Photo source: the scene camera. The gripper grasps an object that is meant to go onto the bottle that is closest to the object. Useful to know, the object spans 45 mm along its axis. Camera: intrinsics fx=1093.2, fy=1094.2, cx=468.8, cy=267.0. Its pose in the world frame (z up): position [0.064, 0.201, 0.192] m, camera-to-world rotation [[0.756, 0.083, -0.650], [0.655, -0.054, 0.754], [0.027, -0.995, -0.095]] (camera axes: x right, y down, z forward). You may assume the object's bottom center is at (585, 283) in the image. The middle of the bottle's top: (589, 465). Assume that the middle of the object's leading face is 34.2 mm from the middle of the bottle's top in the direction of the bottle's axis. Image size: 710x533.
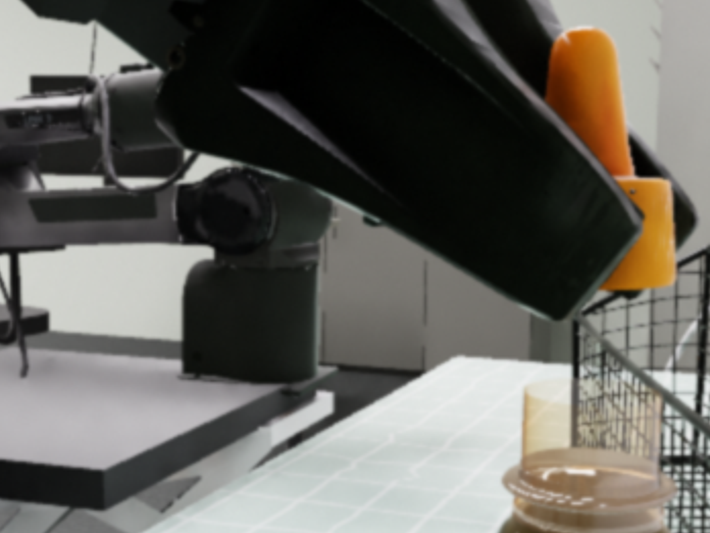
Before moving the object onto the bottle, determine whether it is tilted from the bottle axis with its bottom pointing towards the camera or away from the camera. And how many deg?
1.5° towards
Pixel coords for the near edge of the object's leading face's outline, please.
(584, 290)
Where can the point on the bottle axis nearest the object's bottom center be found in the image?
(596, 280)
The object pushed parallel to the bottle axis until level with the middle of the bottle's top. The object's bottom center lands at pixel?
(578, 472)
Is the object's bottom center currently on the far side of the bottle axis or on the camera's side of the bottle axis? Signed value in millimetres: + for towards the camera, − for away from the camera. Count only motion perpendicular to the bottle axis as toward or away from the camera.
+5
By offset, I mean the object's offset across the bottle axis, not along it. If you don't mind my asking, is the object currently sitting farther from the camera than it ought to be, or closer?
closer
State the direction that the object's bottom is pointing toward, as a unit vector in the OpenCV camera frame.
[0.01, 1.00, 0.06]
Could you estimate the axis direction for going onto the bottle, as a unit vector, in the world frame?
[0.00, 0.00, -1.00]
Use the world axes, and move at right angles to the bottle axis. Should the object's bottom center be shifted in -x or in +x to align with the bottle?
-x
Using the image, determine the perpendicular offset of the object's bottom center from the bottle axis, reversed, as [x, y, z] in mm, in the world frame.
[-1.2, 5.3, 0.0]
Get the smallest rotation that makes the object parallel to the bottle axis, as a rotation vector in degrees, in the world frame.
[0, 3, 0]
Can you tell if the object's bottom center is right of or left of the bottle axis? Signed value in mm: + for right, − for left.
-2
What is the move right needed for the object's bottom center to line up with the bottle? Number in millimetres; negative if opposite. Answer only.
+2
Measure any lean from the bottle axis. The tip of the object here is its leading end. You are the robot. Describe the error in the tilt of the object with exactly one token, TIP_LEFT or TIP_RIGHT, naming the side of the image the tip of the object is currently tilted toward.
TIP_RIGHT
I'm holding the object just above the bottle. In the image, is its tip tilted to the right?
Yes
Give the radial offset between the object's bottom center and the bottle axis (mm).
5
